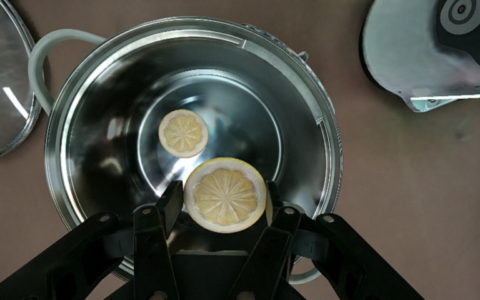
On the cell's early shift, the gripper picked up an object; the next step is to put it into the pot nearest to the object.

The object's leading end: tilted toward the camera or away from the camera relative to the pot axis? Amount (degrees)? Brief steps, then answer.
If it were straight, the object would be seen about 25° from end-on
It's seen about 30° from end-on
Its back end leans 30 - 25 = 5° away from the camera, so its leading end points toward the camera
So: 5° toward
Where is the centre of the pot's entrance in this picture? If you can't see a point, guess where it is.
(199, 174)
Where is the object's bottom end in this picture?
(225, 195)
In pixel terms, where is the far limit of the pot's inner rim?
(177, 276)
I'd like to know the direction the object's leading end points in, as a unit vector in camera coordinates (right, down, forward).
[-0.01, -0.31, 0.95]
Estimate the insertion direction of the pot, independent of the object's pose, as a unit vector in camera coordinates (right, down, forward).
[-0.04, -0.23, 0.97]
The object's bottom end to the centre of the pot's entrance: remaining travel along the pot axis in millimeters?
35.6 mm
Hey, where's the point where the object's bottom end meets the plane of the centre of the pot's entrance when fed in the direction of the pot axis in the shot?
(226, 178)
